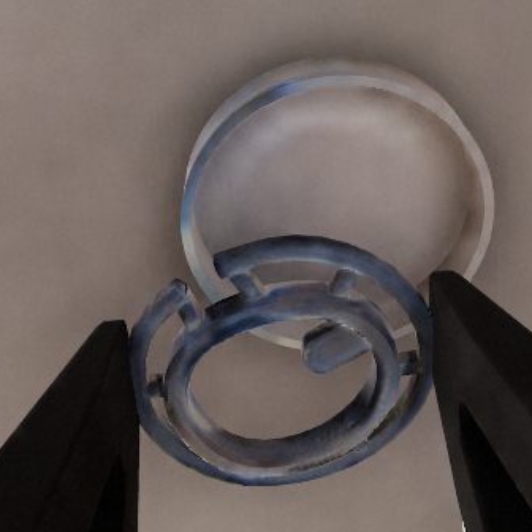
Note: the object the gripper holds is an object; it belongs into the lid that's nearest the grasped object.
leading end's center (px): (276, 361)
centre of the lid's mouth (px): (338, 221)
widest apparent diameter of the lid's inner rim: 295 px
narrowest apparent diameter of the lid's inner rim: 256 px
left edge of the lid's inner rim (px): (192, 244)
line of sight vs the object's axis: 45°
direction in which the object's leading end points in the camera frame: [-0.05, -0.44, 0.90]
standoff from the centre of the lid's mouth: 0.027 m
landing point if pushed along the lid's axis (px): (266, 243)

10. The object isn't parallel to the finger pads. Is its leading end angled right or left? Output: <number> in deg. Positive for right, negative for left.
0

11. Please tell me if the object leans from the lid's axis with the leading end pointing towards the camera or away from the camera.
towards

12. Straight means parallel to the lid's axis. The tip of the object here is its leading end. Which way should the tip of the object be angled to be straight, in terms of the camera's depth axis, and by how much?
Away from the camera, 7°

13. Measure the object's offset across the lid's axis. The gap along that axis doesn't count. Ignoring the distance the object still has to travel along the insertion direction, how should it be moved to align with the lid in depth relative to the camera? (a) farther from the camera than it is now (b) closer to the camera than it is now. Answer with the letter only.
b

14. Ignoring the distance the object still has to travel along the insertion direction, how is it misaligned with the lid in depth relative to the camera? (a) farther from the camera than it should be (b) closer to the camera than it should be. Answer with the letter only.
a
